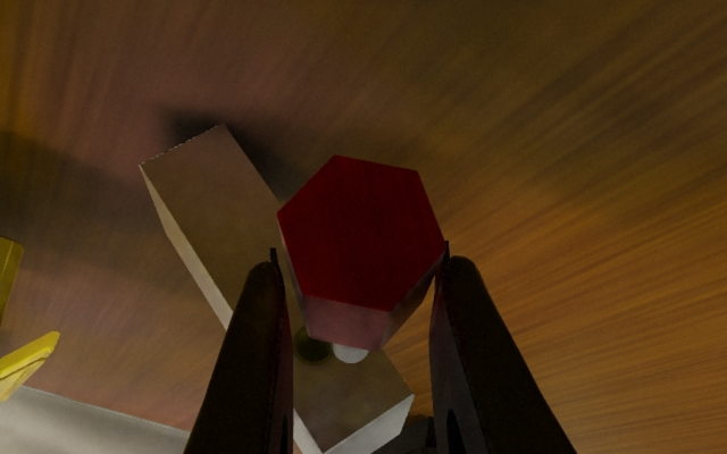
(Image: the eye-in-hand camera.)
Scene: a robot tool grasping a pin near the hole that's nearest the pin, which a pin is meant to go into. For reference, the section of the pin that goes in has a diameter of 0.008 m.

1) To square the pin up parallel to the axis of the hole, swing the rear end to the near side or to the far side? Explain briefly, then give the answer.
If it were straight, the pin would be seen about 19° from end-on
It's seen about 10° from end-on
Its rear end leans 19 - 10 = 9° to the near side, so its leading end points to the far side
Answer: far side

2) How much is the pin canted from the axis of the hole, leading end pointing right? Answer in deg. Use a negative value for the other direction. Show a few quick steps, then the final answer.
Leading end at [350, 345]
50 mm back along its center line: [356, 287]
If it were straight, that would be at [360, 242]
The difference has a component of 3.9 px left
At about 6.52 px/mm, that's 3.9 / 6.52 = 0.6 mm
Its rear end leans asin(0.6 / 50) = 1° that way, so its leading end points right
Answer: +1

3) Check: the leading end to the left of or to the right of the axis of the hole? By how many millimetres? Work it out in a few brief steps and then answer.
Leading end at [350, 345], hole at [314, 344]
Gap along the axis ≈ 21.9 mm
Pushed straight in, it lands at [348, 375]
Its miss has a component of 34.6 px right
Scale that way ≈ 4.21 px/mm
Offset = 34.6 / 4.21 = 8.2 mm
Answer: 8.2 mm right

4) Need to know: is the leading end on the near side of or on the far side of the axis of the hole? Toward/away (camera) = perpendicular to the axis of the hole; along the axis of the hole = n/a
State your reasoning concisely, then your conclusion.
Leading end at [350, 345], hole at [314, 344]
Gap along the axis ≈ 21.9 mm
Pushed straight in, it lands at [348, 375]
Its miss has a component of 30.1 px to the near side
Scale that way ≈ 4.07 px/mm
Offset = 30.1 / 4.07 = 7.4 mm
Answer: near side
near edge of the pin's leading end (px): [350, 364]
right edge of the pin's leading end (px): [369, 345]
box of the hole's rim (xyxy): [296, 327, 332, 361]
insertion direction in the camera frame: [-0.04, 0.45, 0.89]
